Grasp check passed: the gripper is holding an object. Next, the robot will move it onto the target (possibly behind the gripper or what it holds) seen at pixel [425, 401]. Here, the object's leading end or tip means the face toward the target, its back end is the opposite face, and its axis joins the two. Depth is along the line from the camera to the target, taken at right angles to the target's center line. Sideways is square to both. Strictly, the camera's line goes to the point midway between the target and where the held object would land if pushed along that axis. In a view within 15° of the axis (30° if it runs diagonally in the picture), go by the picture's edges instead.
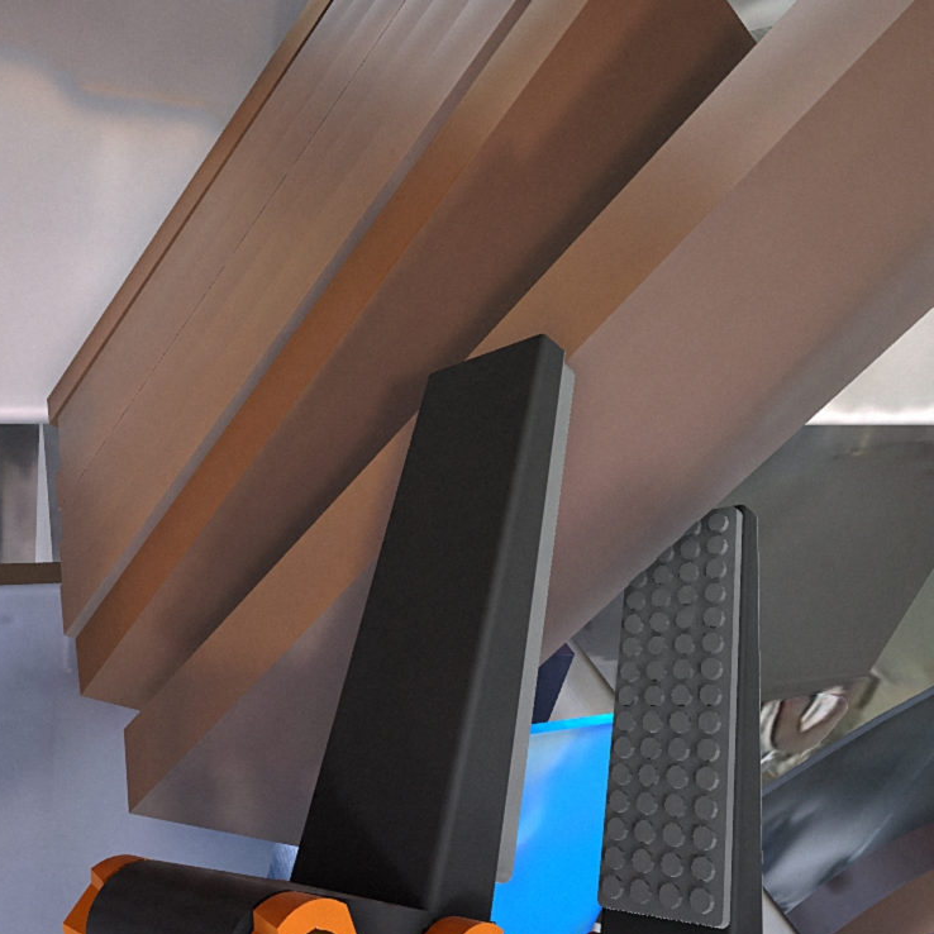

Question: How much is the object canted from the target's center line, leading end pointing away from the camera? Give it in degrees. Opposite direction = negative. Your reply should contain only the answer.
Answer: -1
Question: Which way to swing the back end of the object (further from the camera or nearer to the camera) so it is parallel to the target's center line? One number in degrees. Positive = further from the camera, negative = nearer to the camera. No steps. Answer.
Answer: -1
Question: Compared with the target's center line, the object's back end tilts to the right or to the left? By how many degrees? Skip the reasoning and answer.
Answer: left, 6°
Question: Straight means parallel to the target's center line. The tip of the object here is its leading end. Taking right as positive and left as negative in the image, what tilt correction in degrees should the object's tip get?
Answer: -6°
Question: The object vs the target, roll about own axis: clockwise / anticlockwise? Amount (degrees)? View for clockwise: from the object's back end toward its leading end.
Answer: clockwise, 2°
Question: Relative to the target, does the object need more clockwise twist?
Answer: No.
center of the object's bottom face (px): (541, 439)
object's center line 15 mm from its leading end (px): (579, 492)
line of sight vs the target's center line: 35°
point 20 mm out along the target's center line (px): (467, 451)
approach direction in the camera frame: [-0.38, -0.52, 0.77]
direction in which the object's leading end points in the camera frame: [-0.32, -0.60, 0.74]
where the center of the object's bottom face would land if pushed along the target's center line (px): (469, 366)
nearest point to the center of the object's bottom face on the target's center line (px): (490, 479)
